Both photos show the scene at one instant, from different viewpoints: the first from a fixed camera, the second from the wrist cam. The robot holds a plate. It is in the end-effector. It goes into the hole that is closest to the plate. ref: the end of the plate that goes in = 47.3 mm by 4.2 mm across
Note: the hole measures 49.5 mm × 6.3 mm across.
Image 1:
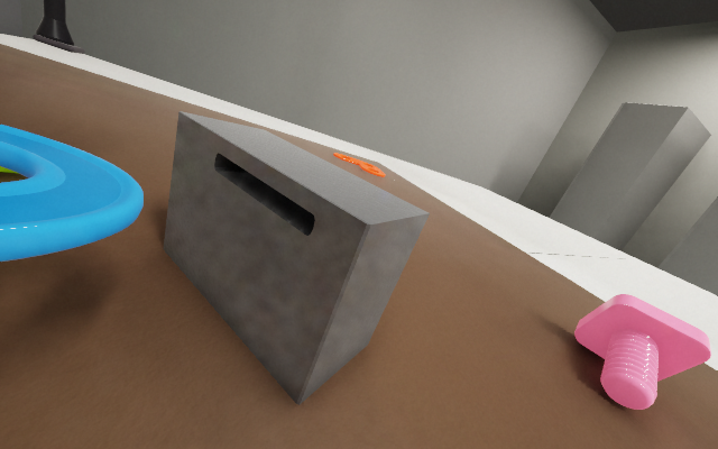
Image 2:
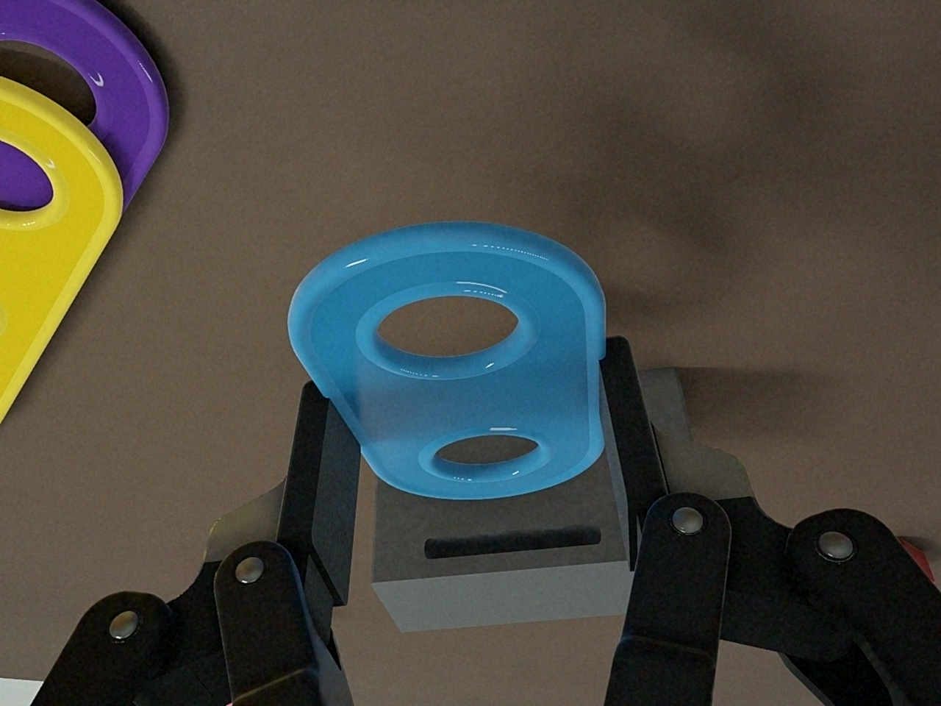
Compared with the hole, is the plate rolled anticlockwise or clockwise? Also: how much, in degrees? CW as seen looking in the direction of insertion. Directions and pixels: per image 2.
Anticlockwise, 1 degree

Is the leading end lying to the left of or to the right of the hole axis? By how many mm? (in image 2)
0 mm

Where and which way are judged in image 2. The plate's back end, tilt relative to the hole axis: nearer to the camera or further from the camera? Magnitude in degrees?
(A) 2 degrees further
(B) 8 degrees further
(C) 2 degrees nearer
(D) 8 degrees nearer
D

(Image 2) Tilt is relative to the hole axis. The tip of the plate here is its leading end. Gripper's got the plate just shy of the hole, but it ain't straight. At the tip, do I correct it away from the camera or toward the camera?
Toward
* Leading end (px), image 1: (135, 186)
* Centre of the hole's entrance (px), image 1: (257, 189)
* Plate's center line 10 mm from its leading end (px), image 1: (68, 178)
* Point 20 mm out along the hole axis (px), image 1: (186, 189)
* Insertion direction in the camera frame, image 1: [0.55, -0.10, 0.83]
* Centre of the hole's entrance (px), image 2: (511, 541)
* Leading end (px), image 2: (500, 490)
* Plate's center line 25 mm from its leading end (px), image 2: (487, 452)
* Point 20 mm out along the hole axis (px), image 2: (503, 508)
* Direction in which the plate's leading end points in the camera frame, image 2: [0.15, 0.49, 0.86]
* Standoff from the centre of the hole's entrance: 30 mm
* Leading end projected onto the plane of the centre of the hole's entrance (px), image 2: (513, 542)
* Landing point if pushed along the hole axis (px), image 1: (256, 188)
